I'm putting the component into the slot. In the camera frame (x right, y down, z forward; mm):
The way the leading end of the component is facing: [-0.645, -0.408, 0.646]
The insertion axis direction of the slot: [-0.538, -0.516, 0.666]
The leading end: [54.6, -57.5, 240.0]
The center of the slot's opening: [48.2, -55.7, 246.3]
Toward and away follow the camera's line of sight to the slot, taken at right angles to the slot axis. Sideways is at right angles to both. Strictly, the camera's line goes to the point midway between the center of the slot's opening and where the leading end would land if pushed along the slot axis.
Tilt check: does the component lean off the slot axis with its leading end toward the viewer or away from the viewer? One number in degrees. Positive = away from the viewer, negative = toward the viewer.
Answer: -4

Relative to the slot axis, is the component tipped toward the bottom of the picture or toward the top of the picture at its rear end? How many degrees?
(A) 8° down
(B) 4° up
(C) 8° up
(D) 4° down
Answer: C

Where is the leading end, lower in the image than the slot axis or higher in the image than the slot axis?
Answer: higher
